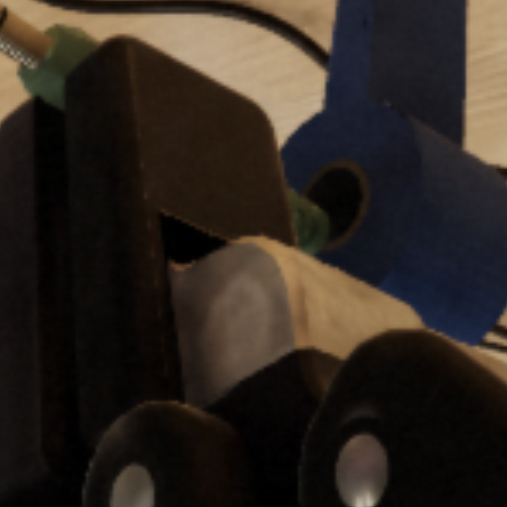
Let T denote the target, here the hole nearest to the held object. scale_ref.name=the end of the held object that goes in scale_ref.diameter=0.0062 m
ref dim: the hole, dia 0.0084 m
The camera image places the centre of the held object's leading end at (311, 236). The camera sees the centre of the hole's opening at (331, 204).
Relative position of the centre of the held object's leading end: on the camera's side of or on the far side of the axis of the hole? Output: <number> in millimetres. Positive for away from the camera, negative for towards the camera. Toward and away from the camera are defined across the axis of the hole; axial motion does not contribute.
-1.7

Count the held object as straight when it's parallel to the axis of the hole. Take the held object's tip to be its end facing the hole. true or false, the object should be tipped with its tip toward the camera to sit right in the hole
false

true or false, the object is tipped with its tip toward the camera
true

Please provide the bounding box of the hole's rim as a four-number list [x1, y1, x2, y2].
[302, 167, 362, 242]

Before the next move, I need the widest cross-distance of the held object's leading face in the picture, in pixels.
56

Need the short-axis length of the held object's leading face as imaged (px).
32

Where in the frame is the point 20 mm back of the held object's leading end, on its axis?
(170, 141)

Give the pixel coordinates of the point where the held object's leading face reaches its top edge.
(325, 212)

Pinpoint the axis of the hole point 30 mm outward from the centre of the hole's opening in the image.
(123, 97)

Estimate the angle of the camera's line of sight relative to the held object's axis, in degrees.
55.0

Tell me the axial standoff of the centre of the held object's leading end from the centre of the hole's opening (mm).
2.4

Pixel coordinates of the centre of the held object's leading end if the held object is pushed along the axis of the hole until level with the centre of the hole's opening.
(325, 243)

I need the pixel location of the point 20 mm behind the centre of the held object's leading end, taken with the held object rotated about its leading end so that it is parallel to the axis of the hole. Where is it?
(172, 169)

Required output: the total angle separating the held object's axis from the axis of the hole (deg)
10.2
